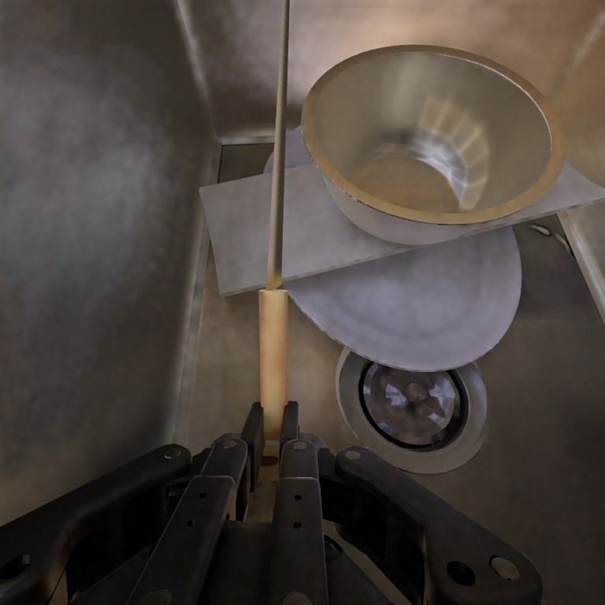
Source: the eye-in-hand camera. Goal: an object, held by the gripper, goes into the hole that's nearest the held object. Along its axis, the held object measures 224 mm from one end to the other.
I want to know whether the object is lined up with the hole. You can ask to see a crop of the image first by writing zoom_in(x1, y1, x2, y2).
zoom_in(180, 320, 360, 500)
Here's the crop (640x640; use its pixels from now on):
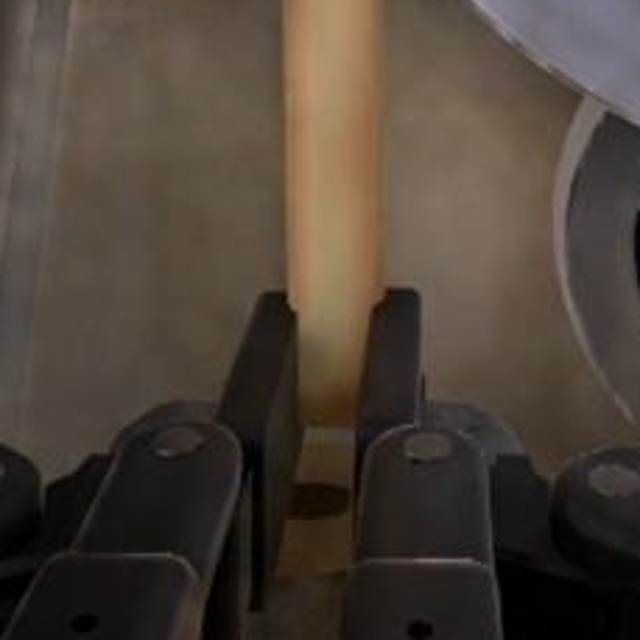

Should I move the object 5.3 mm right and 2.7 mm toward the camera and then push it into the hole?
No. That move goes the wrong way. Tilt the object's back end 14° away from the camera, pivoting on its leading end. Shift the object 5.3 mm left and 2.7 mm toward the camera. Then slide it straight in.
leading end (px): (337, 408)
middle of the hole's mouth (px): (297, 500)
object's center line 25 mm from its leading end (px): (340, 235)
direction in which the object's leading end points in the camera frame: [-0.03, 0.99, 0.15]
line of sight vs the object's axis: 59°
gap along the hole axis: 10.8 mm
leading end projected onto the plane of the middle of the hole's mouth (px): (336, 490)
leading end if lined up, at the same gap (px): (298, 416)
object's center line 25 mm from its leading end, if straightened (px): (339, 223)
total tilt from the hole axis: 14°
